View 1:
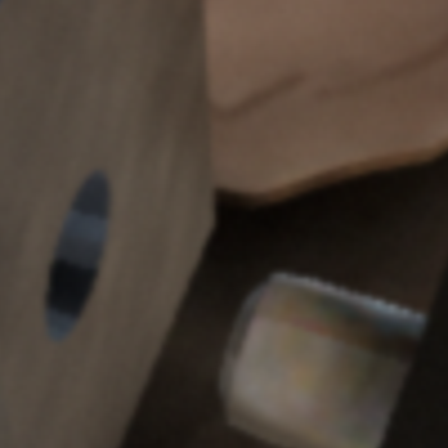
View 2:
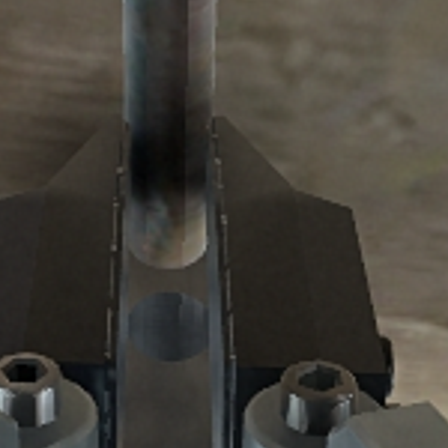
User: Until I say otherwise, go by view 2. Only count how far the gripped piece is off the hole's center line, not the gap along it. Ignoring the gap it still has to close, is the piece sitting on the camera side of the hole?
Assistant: No
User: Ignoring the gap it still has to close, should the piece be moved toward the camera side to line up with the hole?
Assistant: Yes
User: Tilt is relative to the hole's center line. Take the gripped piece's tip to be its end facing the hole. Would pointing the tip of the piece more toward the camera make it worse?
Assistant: Yes
